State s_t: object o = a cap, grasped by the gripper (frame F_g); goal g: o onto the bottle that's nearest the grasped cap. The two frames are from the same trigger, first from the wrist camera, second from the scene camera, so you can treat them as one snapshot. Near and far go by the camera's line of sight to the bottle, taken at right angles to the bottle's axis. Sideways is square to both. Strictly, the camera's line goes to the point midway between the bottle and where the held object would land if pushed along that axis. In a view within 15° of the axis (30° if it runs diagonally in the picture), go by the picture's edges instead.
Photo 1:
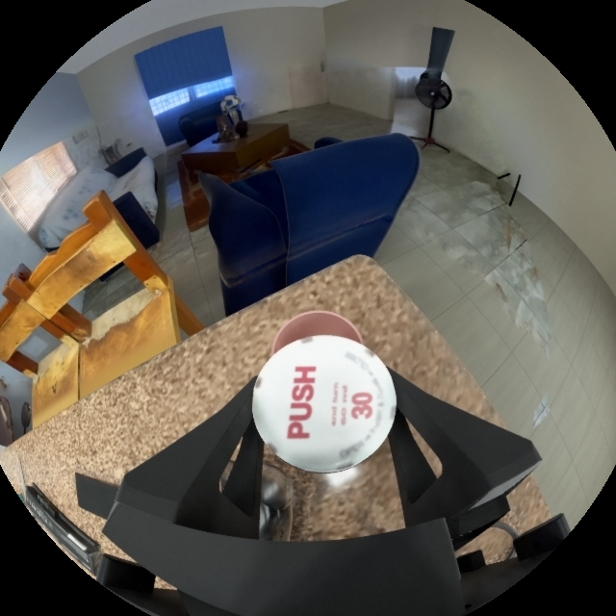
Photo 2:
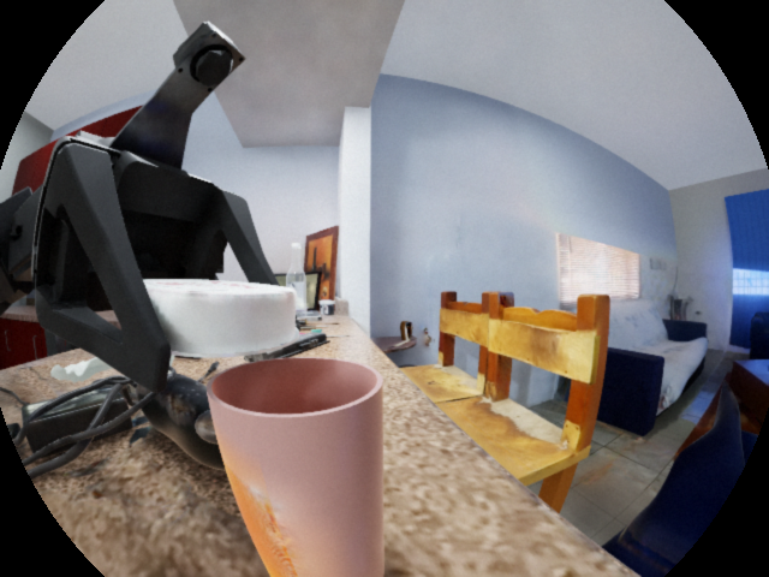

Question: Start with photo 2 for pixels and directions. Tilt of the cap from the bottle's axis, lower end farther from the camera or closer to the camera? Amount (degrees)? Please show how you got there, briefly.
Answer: If it were straight, the cap would be seen about 82° from end-on
It's seen about 77° from end-on
Its tail end leans 82 - 77 = 5° closer to the camera, so its lower end points farther from the camera
=> 5° farther

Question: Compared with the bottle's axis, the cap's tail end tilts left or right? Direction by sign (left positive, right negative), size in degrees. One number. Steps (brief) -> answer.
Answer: Lower end at (212, 329)
10 mm back along its center line: (212, 298)
If it were straight, that would be at (211, 298)
The difference has a component of 1.8 px right
At about 2.89 px/mm, that's 1.8 / 2.89 = 0.6 mm
Its tail end leans asin(0.6 / 10) = 3° that way, so its lower end points left
=> -3

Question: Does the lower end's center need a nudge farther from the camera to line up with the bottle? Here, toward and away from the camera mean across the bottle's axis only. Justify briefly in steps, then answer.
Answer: Photo 2: lower end at (212, 329), bottle at (294, 378)
Photo 1: lower end at (324, 406), bottle at (317, 351)
Let g be the gap along the axis, d the offset away from photo 2's camera, and s the offset to the right in photo 2
s ≈ -23.9 mm
In photo 2 it looks 16.4 mm out along the axis: 0.95 g + 0.31 d + 0.05 s = 16.4
In photo 1 it looks -0.2 mm across the axis (right is positive): -0.78 d - 0.63 s = -0.2
Solving: g = 12.1 mm, d = 19.6 mm
=> No
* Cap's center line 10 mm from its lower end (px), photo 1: (324, 400)
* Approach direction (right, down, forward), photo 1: [0.08, 0.52, 0.85]
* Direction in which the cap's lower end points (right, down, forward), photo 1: [0.07, 0.60, 0.80]
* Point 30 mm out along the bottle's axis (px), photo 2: (289, 270)
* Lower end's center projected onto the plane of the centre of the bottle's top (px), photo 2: (216, 365)
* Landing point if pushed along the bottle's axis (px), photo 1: (324, 409)

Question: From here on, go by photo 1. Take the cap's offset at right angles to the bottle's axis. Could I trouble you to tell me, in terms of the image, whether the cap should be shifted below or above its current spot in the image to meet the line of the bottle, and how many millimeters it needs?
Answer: Above, 30.7 mm

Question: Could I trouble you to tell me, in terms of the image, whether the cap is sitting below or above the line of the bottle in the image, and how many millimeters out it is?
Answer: Below, 30.7 mm
